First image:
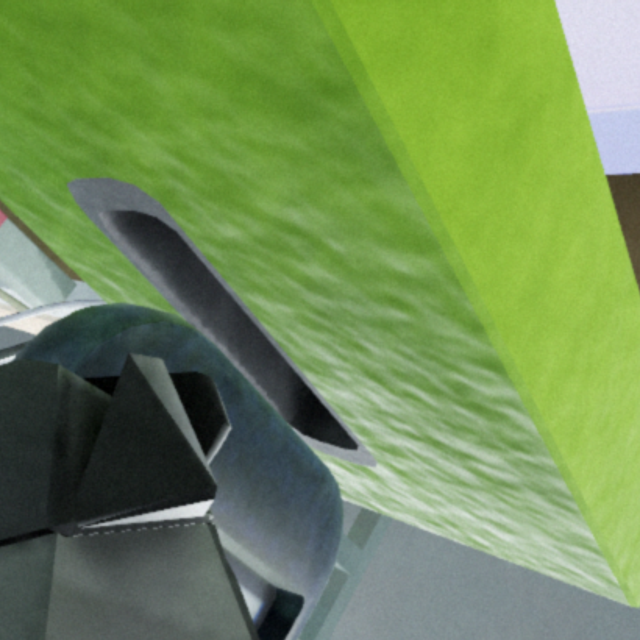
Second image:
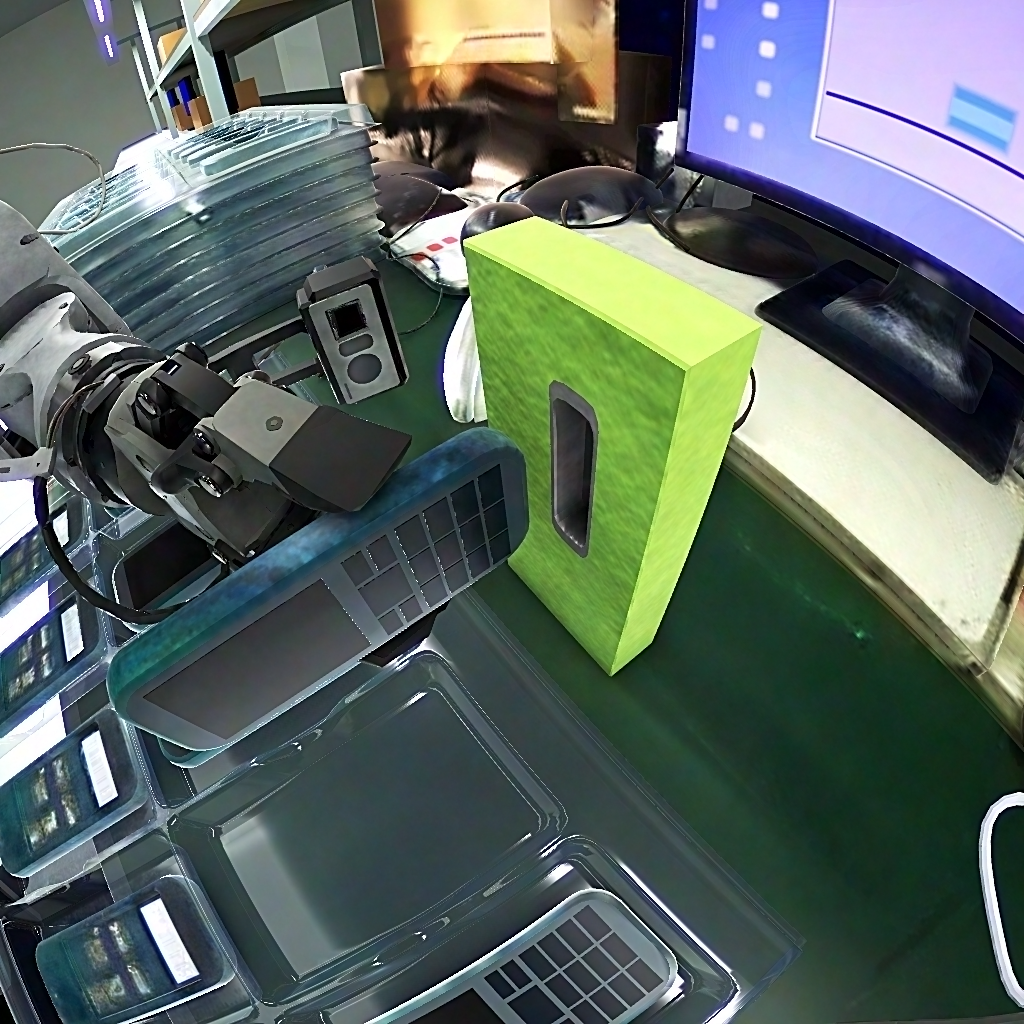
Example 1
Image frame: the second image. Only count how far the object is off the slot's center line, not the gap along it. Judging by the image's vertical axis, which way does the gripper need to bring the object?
Down
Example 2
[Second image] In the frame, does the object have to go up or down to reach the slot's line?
It has to go down in the frame.
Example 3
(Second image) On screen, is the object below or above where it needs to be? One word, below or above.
above
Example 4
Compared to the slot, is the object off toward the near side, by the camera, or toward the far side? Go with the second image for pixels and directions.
Toward the far side, 11.1 mm.
